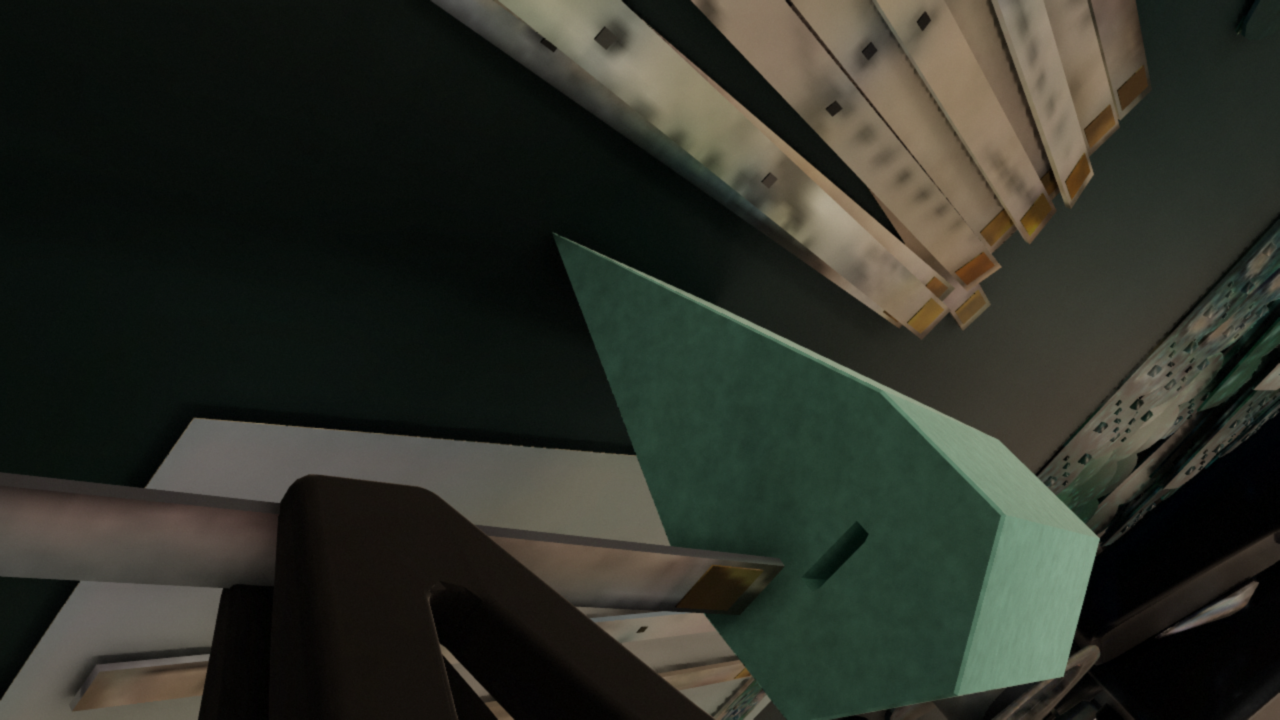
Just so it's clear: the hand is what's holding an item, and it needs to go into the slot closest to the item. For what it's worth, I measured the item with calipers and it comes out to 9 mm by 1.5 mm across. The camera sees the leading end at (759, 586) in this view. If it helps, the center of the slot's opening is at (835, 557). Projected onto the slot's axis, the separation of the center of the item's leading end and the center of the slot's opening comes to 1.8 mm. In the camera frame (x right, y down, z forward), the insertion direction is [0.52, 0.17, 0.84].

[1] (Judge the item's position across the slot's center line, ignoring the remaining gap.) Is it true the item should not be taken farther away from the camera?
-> Yes
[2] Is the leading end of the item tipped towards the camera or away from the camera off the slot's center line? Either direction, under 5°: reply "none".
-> Towards
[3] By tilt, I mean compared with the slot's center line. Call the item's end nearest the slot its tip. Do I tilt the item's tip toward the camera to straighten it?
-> No.
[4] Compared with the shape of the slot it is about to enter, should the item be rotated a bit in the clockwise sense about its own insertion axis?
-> No
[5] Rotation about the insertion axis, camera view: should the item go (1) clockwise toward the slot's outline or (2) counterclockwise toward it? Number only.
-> 2
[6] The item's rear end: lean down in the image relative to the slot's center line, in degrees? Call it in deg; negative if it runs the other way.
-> -0.9
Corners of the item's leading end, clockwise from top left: (779, 558), (785, 566), (739, 615), (734, 606)
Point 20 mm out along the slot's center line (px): (762, 550)
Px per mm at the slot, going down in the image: 8.4
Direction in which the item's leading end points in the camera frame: [0.68, 0.18, 0.72]
